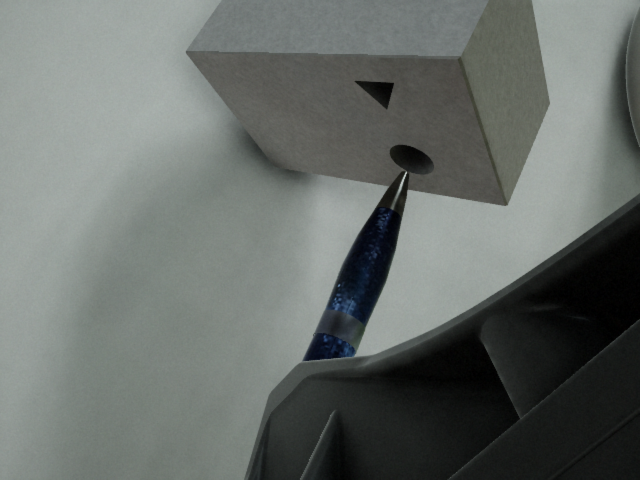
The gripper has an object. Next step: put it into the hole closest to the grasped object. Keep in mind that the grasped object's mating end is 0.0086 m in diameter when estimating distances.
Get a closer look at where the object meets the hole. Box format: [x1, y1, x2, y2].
[290, 110, 460, 280]
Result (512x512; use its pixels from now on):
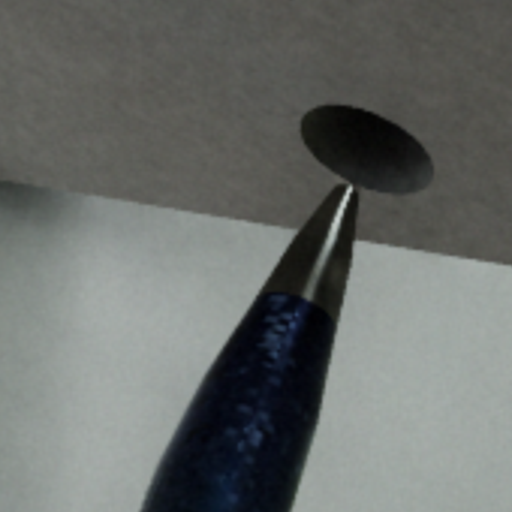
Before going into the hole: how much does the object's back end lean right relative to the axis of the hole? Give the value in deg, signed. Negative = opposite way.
3
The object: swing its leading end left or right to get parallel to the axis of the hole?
Right
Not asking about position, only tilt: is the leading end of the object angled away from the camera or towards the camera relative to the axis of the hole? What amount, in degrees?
Away, 7°
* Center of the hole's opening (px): x=366, y=150
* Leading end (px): x=346, y=193
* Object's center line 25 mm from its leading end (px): x=250, y=423
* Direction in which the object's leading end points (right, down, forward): [0.38, -0.81, 0.45]
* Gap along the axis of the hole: 4.5 mm
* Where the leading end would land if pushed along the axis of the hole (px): x=366, y=152
